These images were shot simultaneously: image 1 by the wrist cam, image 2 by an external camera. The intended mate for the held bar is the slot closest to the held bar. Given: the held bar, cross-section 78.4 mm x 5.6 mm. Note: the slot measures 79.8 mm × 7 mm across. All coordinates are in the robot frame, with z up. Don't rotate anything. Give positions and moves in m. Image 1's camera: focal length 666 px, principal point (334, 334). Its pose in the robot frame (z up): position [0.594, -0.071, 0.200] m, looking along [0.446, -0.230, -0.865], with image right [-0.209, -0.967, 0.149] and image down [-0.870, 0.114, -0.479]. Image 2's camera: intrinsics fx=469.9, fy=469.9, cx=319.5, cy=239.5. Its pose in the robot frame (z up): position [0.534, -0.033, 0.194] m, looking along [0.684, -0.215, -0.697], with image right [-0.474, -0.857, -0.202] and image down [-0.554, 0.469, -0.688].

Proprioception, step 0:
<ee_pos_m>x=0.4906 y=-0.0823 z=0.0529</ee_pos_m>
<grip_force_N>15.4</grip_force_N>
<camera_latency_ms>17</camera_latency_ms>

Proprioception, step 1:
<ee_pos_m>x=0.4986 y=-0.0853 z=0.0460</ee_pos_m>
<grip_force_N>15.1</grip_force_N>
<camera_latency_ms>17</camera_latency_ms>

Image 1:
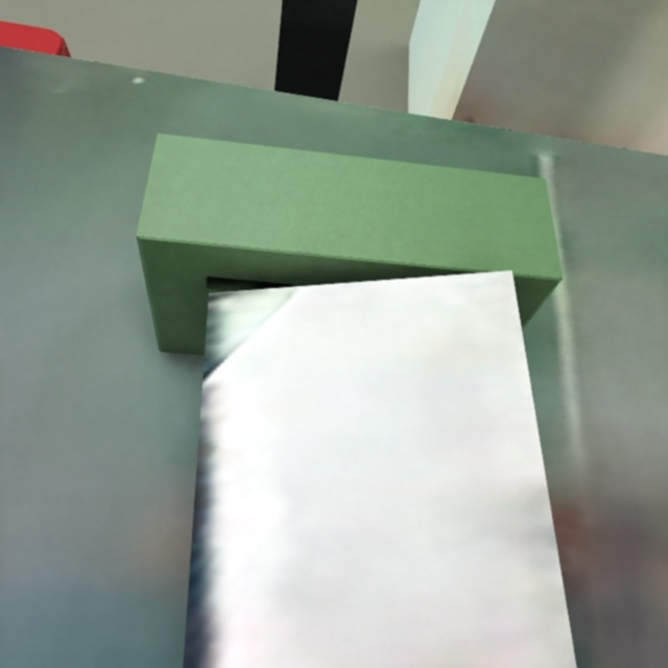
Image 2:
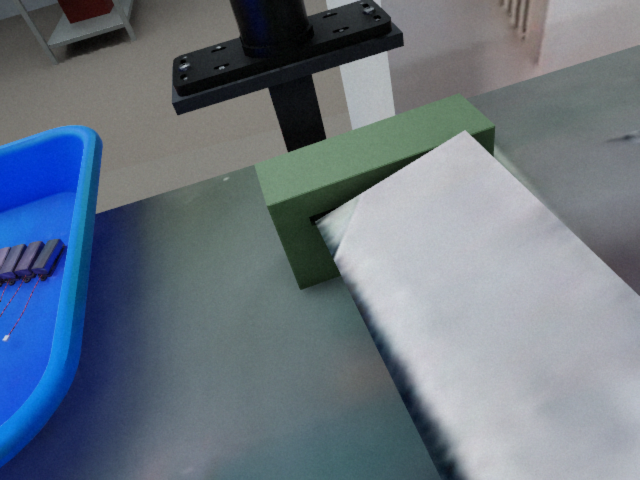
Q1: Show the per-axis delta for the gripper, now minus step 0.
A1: x=0.0080 y=-0.0030 z=-0.0069
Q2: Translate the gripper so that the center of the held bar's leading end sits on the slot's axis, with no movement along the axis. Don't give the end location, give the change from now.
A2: x=0.0001 y=0.0003 z=-0.0116
